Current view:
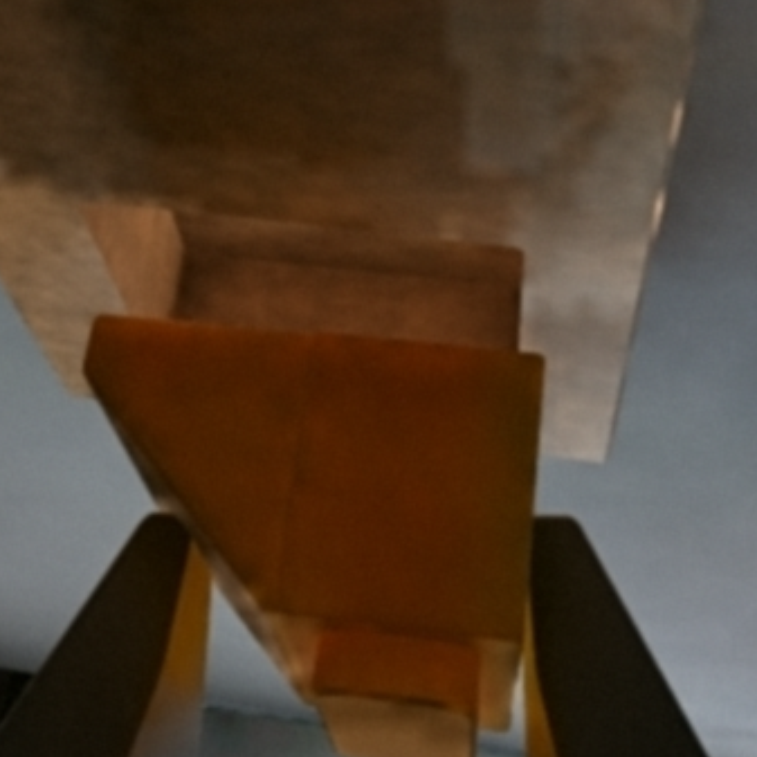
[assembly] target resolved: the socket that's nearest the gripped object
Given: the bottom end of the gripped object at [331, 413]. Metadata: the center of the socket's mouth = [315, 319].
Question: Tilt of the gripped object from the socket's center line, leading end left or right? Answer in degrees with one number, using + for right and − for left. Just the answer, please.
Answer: -1.4
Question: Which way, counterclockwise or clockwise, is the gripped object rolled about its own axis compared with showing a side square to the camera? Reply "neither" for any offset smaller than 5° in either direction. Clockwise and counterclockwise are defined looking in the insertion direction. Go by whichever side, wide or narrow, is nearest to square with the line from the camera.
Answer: Counterclockwise
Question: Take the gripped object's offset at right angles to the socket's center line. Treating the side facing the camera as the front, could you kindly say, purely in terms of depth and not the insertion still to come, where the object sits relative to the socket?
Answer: In front of it
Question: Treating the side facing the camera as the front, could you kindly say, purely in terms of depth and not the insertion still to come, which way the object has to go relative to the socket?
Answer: Toward the back
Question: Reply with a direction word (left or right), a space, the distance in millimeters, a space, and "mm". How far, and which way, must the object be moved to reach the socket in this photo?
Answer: left 2.6 mm
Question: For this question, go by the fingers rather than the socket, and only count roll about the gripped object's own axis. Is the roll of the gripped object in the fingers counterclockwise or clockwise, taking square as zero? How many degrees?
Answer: Counterclockwise, 0.1°
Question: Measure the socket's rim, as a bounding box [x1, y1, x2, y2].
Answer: [75, 200, 524, 418]
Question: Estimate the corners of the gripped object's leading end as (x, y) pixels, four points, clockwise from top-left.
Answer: [92, 307], [546, 351], [528, 500], [167, 459]
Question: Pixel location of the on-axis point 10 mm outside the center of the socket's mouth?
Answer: [296, 426]
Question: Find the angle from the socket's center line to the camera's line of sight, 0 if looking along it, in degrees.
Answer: 66.6°
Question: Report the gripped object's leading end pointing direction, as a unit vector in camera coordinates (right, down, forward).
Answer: [0.14, -0.85, 0.50]
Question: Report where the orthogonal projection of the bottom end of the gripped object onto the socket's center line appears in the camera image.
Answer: [291, 452]
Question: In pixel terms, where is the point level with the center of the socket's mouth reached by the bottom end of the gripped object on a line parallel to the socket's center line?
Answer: [354, 271]
